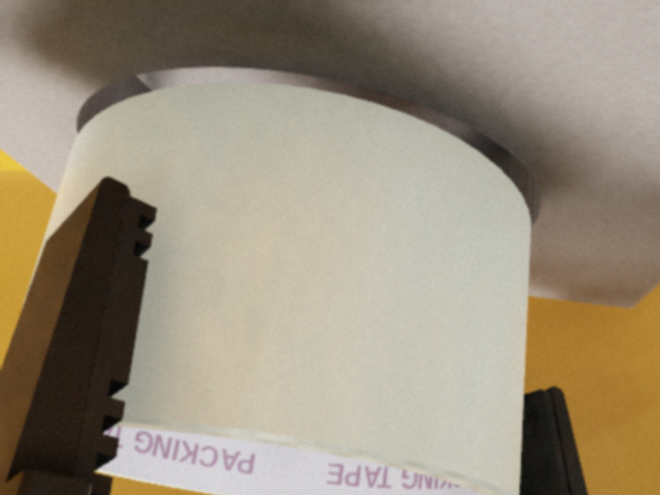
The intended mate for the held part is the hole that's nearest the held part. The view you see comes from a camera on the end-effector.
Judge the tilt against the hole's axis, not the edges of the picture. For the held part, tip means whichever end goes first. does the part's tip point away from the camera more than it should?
yes

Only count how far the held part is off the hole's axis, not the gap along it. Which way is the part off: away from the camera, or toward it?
toward

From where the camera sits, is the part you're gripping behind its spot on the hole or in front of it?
In front

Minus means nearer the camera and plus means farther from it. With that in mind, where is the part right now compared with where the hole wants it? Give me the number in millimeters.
-5.0 mm
